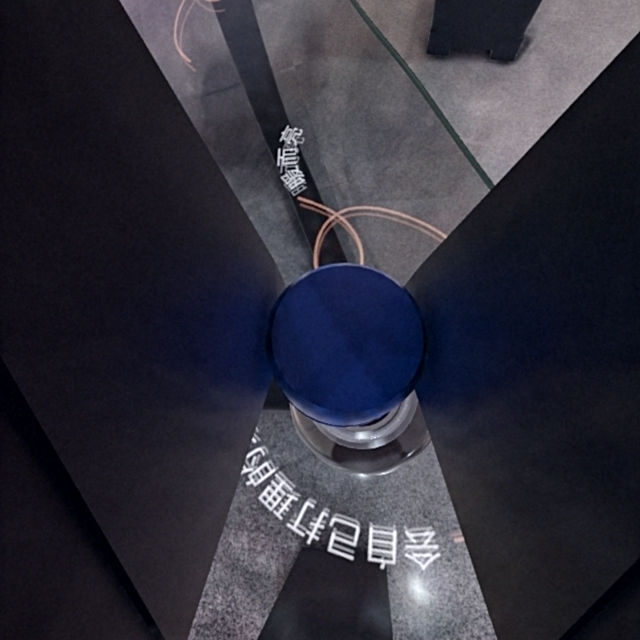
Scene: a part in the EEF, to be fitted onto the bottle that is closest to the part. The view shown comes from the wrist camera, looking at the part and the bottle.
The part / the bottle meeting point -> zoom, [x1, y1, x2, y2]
[200, 210, 450, 460]
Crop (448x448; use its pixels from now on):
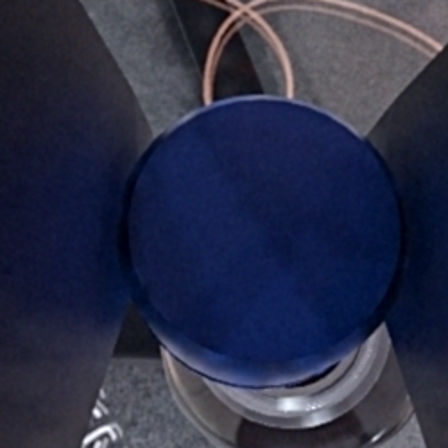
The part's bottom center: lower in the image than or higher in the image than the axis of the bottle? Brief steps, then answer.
Bottom at [254, 263], bottle at [283, 315]
Gap along the axis ≈ 8.8 mm
Pushed straight on, it lands at [259, 271]
Its miss has a component of 44.7 px up in the image
Scale that way ≈ 7.26 px/mm
Offset = 44.7 / 7.26 = 6.2 mm
Final answer: higher
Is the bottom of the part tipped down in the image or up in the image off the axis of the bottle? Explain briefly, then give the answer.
Bottom at [254, 263]
10 mm back along its center line: [258, 244]
If it were straight, that would be at [248, 251]
The difference has a component of 7.1 px up in the image
At about 8.81 px/mm, that's 7.1 / 8.81 = 0.8 mm
Its top leans asin(0.8 / 10) = 5° that way, so its bottom points down in the image
Final answer: down
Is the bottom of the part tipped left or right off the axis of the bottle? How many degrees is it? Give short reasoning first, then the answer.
Bottom at [254, 263]
10 mm back along its center line: [258, 244]
If it were straight, that would be at [248, 251]
The difference has a component of 10.8 px right
At about 8.87 px/mm, that's 10.8 / 8.87 = 1.2 mm
Its top leans asin(1.2 / 10) = 7° that way, so its bottom points left
Final answer: left, 7°
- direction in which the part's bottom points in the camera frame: [0.01, 0.31, 0.95]
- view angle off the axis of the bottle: 3°
